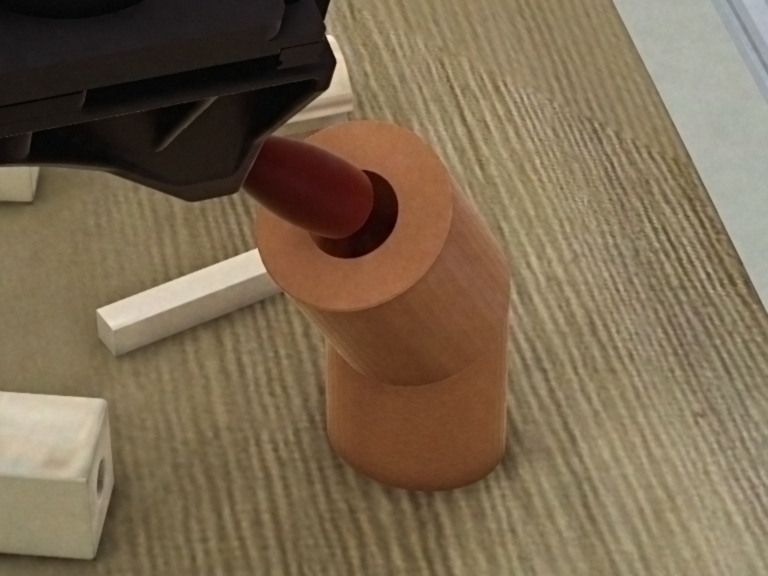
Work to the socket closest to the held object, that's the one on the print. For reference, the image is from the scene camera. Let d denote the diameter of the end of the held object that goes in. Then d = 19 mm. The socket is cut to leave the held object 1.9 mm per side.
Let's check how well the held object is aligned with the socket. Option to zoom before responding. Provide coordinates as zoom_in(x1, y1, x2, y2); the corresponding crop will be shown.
zoom_in(260, 40, 510, 290)
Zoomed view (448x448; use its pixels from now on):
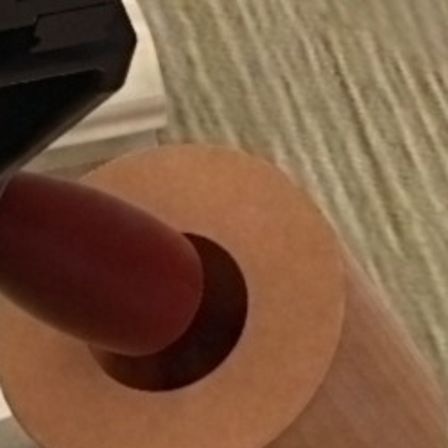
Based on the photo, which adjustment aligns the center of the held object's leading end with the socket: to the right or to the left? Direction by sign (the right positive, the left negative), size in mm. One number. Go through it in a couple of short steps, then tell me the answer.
Leading end at [147, 291], socket at [165, 311]
Gap along the axis ≈ 6.8 mm
Pushed straight in, it lands at [163, 311]
Its miss has a component of 2.6 px to the left
Scale that way ≈ 7.3 px/mm
Offset = 2.6 / 7.3 = 0.4 mm
=> 0.4
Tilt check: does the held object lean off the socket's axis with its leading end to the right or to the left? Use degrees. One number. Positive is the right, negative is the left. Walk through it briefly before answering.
Leading end at [147, 291]
30 mm back along its center line: [24, 231]
If it were straight, that would be at [75, 200]
The difference has a component of 53.4 px to the left
At about 7.61 px/mm, that's 53.4 / 7.61 = 7.0 mm
Its rear end leans asin(7.0 / 30) = 13° that way, so its leading end points to the right
=> 13
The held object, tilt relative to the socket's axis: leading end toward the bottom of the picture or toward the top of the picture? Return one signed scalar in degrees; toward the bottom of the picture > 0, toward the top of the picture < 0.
-6
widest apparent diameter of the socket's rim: 172 px
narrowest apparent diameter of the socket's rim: 150 px
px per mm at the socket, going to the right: 7.3
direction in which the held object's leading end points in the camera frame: [0.50, 0.23, 0.83]
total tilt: 15°
